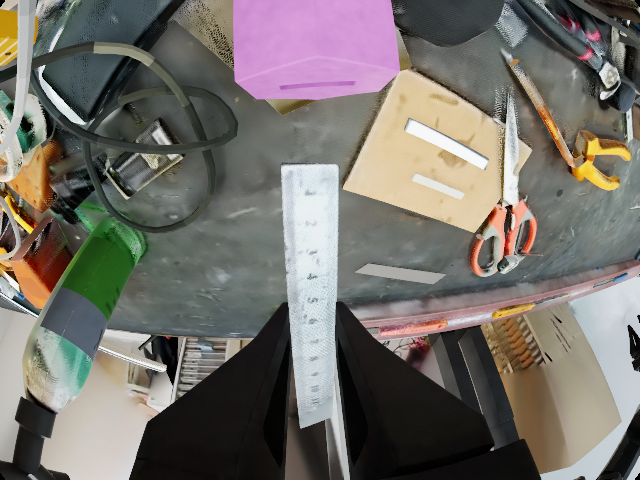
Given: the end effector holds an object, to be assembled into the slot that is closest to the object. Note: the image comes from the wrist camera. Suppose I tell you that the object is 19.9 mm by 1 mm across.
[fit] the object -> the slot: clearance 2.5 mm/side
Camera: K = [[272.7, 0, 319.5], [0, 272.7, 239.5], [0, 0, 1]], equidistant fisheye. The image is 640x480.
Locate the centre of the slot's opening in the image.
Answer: (317, 84)
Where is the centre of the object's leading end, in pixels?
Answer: (310, 161)
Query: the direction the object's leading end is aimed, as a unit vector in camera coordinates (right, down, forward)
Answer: [0.00, -0.95, -0.31]
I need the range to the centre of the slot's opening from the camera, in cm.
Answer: 9.3 cm
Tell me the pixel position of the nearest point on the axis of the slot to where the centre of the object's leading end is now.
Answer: (323, 160)
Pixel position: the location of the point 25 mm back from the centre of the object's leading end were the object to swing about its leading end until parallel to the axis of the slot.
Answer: (316, 234)
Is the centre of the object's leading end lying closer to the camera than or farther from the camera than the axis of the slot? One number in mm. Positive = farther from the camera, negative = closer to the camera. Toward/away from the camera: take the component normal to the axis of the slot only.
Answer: 0.0
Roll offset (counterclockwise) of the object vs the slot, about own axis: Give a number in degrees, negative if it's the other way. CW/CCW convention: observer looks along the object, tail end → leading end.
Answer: -16.0
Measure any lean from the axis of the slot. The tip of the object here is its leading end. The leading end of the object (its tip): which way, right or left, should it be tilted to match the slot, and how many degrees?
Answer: Left, 3.6°
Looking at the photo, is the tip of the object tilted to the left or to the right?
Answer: To the right.
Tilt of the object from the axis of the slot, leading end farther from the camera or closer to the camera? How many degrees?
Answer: 0.4° farther
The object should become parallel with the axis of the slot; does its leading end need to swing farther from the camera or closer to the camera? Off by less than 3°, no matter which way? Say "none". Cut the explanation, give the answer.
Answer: none
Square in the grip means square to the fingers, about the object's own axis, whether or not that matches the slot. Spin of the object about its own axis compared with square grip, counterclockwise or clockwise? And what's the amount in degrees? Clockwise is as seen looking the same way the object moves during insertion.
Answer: 14.4° clockwise
